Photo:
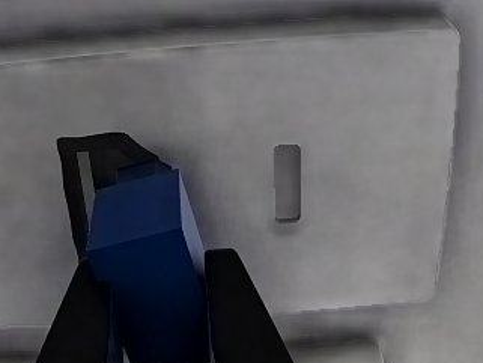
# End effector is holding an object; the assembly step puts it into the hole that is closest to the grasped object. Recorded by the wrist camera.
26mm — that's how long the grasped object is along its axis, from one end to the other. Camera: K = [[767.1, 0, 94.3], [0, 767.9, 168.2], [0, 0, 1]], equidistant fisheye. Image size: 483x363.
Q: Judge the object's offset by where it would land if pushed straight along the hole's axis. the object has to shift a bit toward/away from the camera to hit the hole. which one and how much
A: away, 1.0 mm
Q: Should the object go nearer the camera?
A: No
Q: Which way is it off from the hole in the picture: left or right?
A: Right
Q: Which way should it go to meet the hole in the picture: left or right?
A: Left
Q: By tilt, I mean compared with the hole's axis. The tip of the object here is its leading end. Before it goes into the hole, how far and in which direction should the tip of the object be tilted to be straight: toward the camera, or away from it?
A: 4° toward the camera
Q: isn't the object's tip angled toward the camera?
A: no
